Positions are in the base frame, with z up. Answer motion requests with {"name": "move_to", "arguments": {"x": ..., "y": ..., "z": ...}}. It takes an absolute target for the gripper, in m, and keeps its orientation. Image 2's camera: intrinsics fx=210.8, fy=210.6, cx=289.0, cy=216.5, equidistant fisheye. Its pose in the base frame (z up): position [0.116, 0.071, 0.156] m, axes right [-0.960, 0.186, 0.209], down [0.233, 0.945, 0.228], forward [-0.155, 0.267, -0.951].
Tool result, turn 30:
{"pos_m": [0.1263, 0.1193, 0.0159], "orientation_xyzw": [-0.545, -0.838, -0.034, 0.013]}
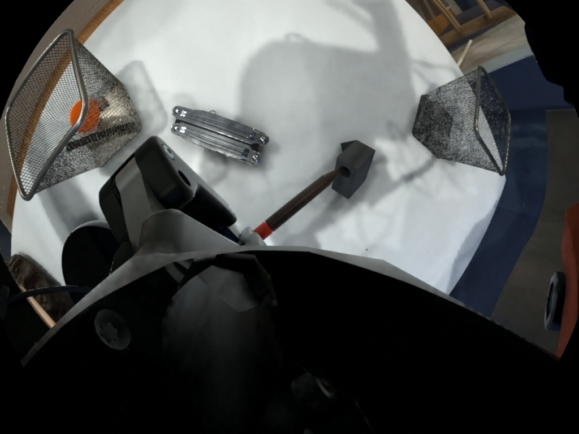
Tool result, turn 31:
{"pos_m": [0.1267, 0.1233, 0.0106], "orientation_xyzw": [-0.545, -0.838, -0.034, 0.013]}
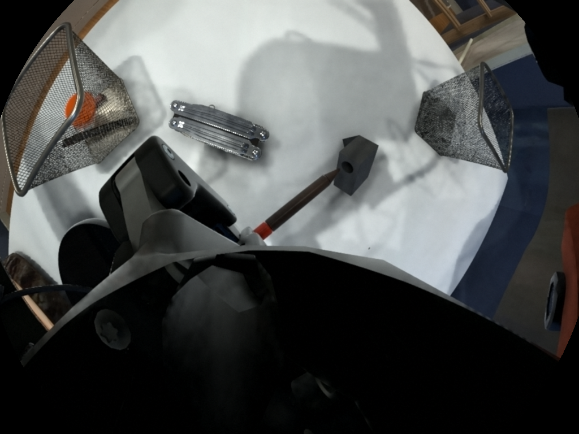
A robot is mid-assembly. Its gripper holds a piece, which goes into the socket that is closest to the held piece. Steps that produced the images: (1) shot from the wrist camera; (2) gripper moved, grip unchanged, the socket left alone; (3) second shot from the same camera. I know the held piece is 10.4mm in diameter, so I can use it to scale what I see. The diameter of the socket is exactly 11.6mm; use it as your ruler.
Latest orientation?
[-0.545, -0.838, -0.034, 0.013]
